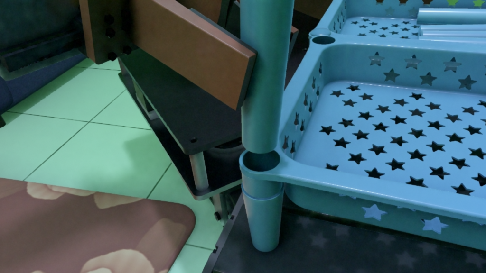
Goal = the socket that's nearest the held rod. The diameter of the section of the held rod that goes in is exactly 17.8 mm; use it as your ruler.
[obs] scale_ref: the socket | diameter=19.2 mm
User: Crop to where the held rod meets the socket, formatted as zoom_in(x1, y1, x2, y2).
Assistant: zoom_in(140, 20, 340, 220)
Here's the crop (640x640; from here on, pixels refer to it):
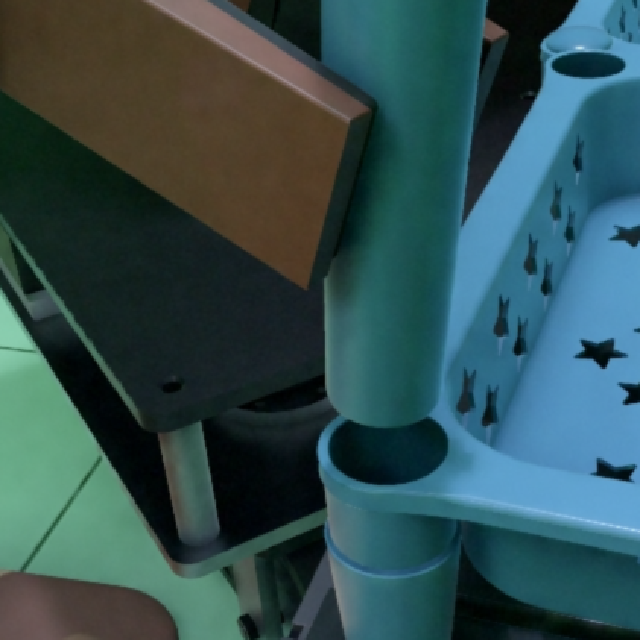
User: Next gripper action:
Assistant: Tilt the held rod's top 5° to the left and 4° further from the camera, pivoting on its bottom. Move the held rod 3.2 mm further from the camera. Then push it straight in.
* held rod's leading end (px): [383, 393]
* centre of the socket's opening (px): [388, 444]
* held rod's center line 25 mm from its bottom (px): [390, 258]
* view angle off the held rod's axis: 49°
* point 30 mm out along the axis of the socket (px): [379, 287]
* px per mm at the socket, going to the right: 6.2
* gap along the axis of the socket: 12.8 mm
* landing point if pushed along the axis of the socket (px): [386, 457]
